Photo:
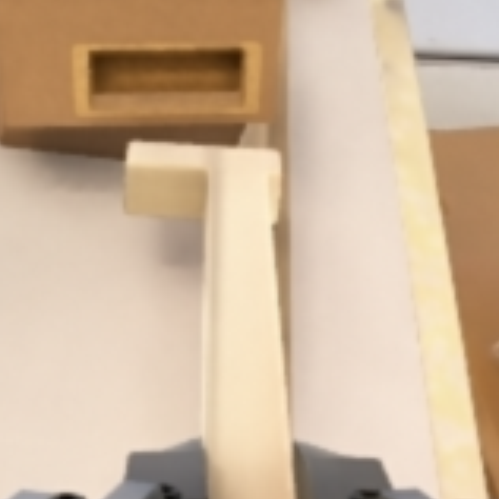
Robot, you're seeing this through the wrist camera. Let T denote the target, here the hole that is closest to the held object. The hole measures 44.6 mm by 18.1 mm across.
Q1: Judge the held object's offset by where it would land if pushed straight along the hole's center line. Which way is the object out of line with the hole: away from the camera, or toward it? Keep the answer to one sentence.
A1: It is out of line away from the camera.
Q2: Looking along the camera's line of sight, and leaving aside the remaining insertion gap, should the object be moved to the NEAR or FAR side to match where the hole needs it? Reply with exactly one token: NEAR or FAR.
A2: NEAR
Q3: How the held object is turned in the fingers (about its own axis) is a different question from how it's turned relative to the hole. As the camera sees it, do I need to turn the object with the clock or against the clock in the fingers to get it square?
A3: against
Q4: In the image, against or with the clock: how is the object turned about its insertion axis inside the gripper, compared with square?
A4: with the clock
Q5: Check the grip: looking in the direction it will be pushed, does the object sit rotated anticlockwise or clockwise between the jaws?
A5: It sits rotated clockwise between the jaws.
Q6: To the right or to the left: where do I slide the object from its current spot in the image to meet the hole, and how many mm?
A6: To the left, 6.4 mm
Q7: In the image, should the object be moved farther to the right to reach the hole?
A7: No
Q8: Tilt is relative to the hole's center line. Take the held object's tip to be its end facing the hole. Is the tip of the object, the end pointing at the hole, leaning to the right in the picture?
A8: Yes
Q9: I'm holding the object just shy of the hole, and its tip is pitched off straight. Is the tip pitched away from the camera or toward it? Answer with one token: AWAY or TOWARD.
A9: AWAY
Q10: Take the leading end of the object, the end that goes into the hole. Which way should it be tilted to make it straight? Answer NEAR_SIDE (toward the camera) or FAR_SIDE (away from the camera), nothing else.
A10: NEAR_SIDE
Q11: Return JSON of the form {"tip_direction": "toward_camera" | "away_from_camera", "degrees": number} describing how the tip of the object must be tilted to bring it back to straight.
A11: {"tip_direction": "toward_camera", "degrees": 4}
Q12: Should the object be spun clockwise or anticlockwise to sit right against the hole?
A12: anticlockwise
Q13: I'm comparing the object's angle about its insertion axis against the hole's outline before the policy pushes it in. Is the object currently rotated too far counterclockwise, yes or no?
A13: No.
